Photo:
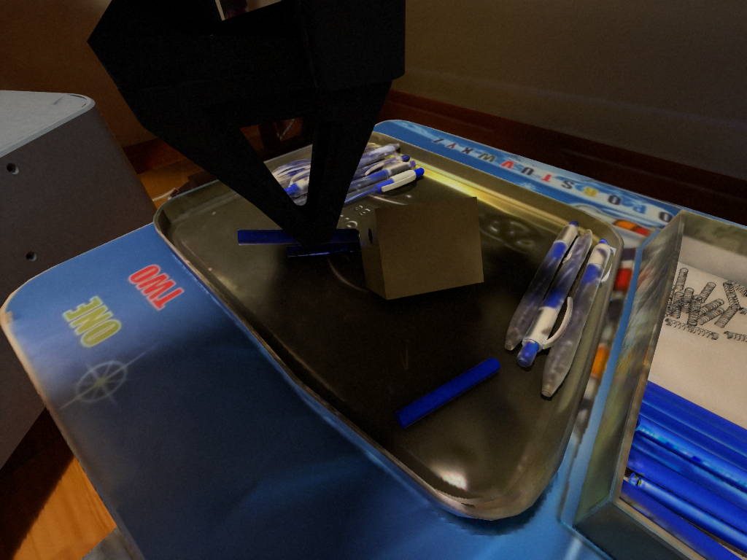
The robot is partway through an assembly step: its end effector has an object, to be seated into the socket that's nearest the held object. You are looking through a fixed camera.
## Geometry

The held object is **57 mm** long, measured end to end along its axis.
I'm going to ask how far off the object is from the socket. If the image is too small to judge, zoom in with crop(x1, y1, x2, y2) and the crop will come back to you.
crop(310, 190, 410, 290)
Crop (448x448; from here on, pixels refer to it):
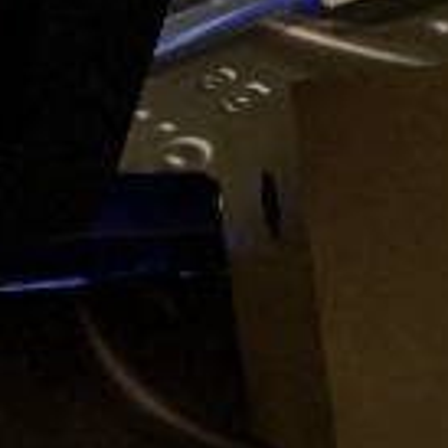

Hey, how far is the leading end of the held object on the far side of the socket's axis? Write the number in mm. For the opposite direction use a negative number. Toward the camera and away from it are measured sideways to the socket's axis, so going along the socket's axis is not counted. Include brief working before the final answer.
Leading end at (218, 201), socket at (270, 205)
Gap along the axis ≈ 3.8 mm
Pushed straight in, it lands at (250, 197)
Its miss has a component of 19.3 px farther from the camera
Scale that way ≈ 1.96 px/mm
Offset = 19.3 / 1.96 = 9.8 mm
Answer: 9.8

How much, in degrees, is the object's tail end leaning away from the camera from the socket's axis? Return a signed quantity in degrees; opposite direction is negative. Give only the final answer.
-6

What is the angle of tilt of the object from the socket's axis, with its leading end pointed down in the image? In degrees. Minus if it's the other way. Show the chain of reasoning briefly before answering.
Leading end at (218, 201)
10 mm back along its center line: (133, 203)
If it were straight, that would be at (132, 213)
The difference has a component of 9.6 px up in the image
At about 8.97 px/mm, that's 9.6 / 8.97 = 1.1 mm
Its tail end leans asin(1.1 / 10) = 6° that way, so its leading end points down in the image
Answer: 6

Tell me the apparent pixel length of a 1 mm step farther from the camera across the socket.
2.1

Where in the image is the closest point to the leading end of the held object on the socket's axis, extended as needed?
(236, 210)
